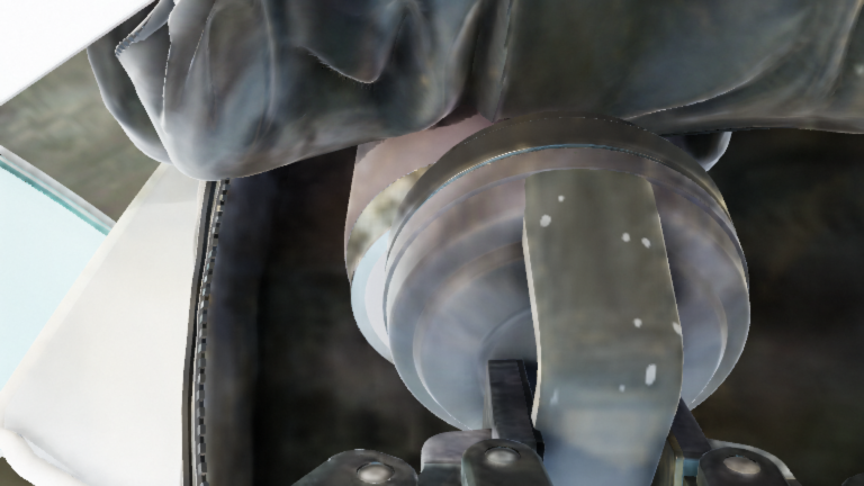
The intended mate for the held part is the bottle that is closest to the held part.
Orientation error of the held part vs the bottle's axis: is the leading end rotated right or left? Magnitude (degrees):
left, 1°
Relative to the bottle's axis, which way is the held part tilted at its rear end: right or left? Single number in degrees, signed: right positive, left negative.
1
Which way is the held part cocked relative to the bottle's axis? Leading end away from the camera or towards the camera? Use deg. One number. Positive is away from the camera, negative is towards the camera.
3
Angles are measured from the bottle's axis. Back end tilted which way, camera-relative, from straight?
Toward the camera.
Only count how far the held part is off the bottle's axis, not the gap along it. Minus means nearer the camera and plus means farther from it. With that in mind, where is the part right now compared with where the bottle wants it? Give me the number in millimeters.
-31 mm
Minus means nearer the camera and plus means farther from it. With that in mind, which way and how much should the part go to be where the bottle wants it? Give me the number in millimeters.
+31 mm
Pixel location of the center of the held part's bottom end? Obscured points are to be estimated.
(552, 237)
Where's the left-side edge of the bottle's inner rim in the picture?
(365, 312)
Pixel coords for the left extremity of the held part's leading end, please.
(406, 248)
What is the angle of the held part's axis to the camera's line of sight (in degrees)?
41°
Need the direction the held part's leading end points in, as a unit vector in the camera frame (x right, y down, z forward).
[0.02, -0.65, 0.76]
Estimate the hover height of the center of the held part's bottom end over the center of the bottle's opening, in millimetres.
8 mm
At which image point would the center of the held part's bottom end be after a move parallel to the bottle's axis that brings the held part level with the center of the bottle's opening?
(550, 215)
